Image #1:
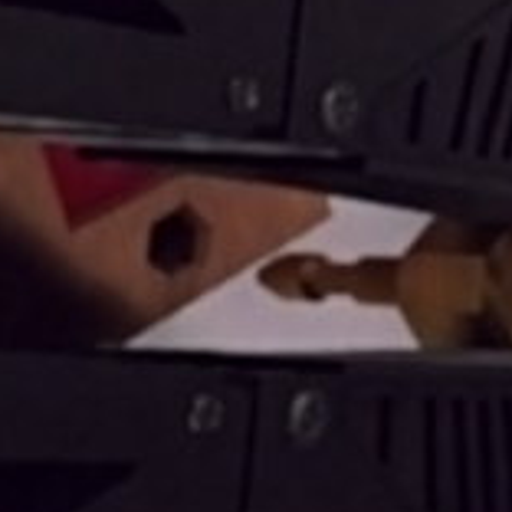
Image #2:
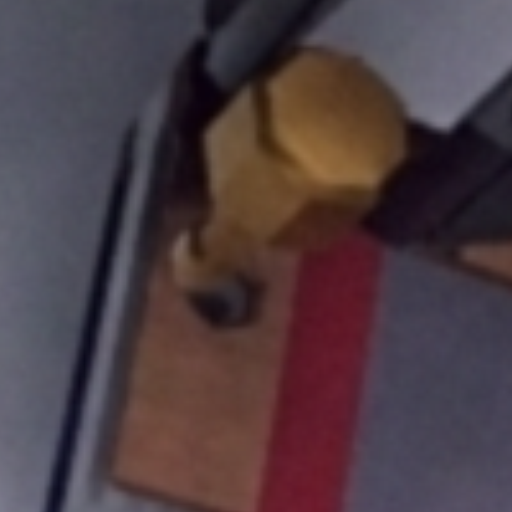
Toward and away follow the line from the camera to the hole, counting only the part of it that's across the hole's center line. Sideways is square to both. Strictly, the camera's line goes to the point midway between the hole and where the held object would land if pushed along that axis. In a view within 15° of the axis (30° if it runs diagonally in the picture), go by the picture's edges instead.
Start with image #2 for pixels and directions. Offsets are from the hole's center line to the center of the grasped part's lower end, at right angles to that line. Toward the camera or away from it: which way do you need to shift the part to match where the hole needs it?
Away
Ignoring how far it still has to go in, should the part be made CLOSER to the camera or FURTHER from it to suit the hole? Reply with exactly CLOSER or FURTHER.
FURTHER
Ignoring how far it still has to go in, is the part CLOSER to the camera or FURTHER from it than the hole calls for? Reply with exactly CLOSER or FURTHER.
CLOSER
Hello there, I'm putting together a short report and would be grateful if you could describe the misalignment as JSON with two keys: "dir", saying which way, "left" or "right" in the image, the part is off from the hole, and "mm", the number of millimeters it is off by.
{"dir": "left", "mm": 3.2}
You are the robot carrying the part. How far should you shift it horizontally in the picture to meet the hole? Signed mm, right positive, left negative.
+3.2 mm
